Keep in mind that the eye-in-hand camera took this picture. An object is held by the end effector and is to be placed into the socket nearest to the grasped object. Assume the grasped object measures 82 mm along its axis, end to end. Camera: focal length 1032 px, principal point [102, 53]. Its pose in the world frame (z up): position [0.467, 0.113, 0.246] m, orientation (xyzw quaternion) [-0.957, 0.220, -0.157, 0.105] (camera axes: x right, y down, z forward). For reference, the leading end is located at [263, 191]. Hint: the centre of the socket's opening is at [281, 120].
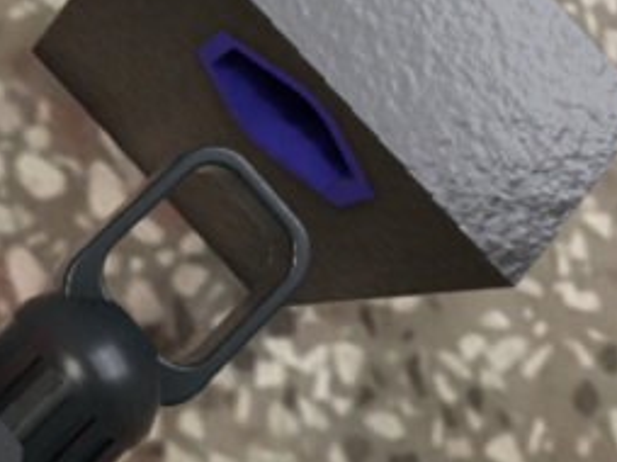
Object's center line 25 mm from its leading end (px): [155, 297]
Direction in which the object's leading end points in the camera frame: [0.72, -0.62, 0.30]
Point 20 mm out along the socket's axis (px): [209, 195]
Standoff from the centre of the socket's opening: 17.0 mm
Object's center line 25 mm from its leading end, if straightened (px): [160, 299]
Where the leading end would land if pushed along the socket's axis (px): [326, 125]
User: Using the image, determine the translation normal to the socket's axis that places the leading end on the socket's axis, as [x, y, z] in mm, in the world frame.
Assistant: [-1.2, 4.0, -11.5]
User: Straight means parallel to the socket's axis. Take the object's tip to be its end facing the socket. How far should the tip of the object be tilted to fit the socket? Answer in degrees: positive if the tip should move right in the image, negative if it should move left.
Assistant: -2°
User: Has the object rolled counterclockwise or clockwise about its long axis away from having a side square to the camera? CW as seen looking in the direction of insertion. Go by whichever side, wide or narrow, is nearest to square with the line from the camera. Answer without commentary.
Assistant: Clockwise
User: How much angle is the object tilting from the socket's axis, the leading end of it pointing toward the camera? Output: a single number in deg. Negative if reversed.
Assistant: 4
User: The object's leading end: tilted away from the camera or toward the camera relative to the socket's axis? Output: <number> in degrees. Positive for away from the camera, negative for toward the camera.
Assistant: -4
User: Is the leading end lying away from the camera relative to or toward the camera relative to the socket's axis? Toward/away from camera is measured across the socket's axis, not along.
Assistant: Toward
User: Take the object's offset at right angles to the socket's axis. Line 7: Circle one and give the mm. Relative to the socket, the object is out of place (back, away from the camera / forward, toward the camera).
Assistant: Forward, toward the camera, 10.6 mm
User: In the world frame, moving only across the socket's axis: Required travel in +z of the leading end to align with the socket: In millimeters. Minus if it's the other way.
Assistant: -11.5
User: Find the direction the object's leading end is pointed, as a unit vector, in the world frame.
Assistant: [0.96, 0.26, 0.07]
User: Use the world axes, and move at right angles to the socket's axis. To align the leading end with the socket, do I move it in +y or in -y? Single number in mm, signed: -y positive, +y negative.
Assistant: -4.0
